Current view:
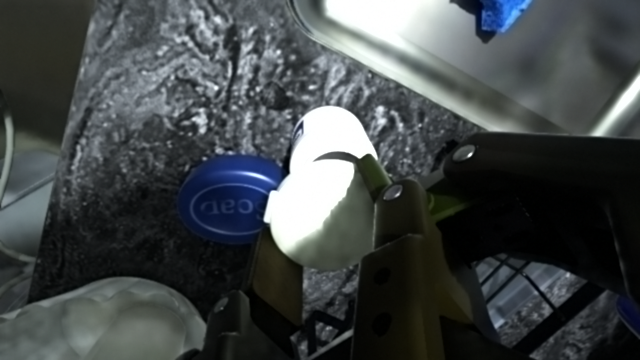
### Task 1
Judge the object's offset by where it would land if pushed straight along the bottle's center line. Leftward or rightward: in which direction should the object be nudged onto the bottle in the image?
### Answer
Rightward
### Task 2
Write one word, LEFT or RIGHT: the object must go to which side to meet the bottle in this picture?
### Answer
RIGHT
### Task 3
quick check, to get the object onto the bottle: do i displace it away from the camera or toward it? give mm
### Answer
away from the camera, 10.6 mm
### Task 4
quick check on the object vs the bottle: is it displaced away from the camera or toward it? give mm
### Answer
toward the camera, 10.6 mm
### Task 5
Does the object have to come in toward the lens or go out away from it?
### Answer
out
